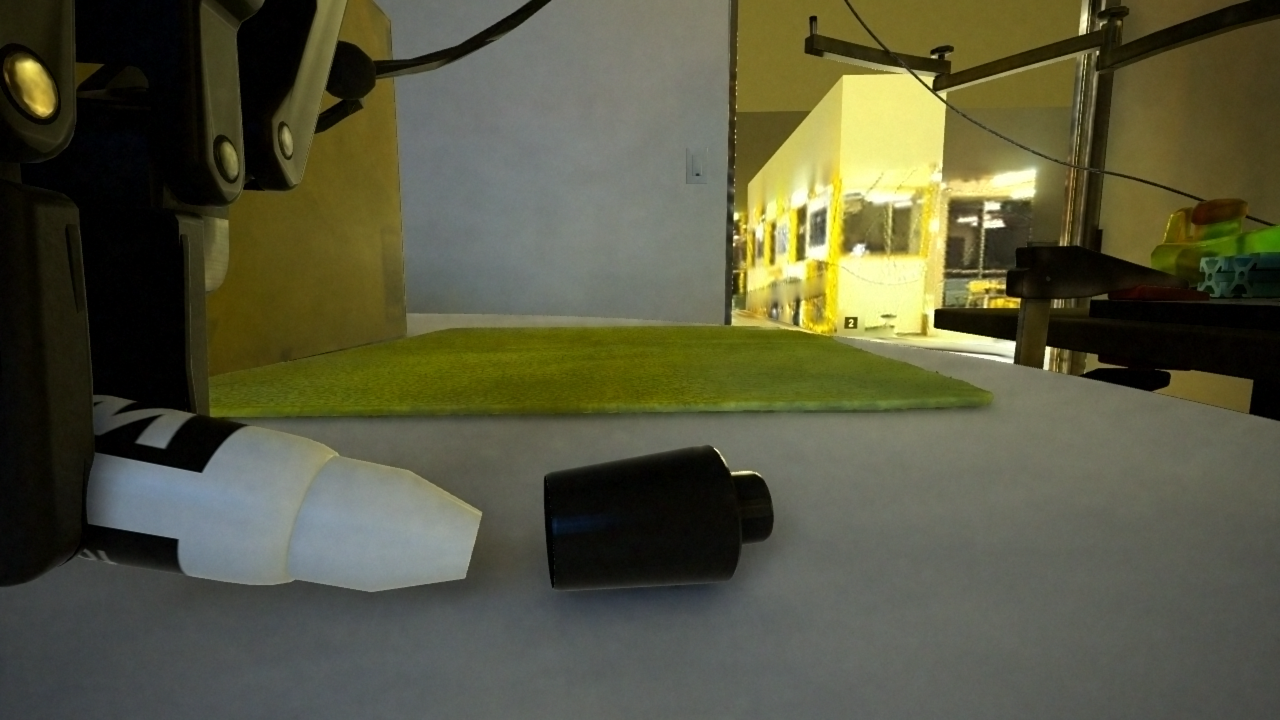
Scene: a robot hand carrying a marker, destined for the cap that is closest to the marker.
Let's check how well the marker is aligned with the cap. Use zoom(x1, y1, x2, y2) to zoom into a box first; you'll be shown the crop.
zoom(0, 30, 690, 720)
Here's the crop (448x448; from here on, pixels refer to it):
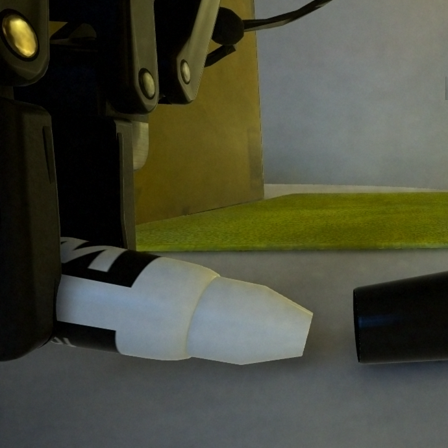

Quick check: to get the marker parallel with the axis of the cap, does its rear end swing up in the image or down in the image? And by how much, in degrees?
down, 17°

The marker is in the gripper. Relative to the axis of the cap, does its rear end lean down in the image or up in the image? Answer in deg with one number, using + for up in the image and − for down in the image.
17
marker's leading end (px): [307, 334]
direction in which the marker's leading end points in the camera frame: [0.95, 0.25, 0.18]

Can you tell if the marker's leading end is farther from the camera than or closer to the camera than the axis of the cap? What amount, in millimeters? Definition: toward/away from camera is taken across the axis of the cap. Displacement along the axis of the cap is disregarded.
Can't tell exactly from this view: probably between 8.0 mm closer and 6.0 mm farther. I'd look again from closer, or from another side.
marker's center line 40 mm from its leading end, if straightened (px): [59, 363]
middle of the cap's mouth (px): [357, 324]
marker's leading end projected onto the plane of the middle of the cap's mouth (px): [358, 328]
